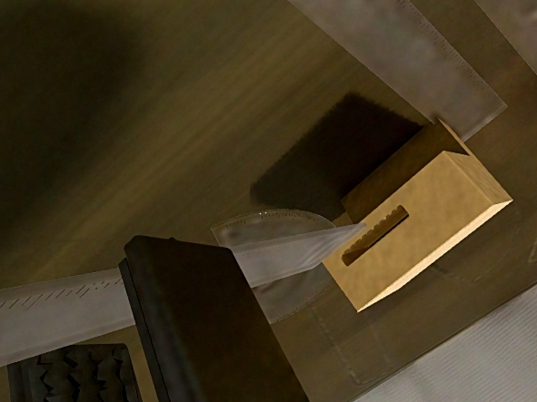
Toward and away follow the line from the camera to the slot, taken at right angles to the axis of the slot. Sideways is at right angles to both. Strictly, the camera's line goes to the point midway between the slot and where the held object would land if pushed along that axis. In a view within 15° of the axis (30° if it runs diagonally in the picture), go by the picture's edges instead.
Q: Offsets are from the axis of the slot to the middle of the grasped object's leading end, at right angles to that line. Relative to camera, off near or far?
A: Far
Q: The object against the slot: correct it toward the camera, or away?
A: toward the camera
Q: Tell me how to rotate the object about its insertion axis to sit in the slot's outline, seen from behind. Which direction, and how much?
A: Counterclockwise, 3 degrees
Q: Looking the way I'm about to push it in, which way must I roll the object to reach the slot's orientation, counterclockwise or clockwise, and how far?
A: Counterclockwise, 3°.
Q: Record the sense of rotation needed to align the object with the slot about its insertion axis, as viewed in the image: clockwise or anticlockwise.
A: anticlockwise
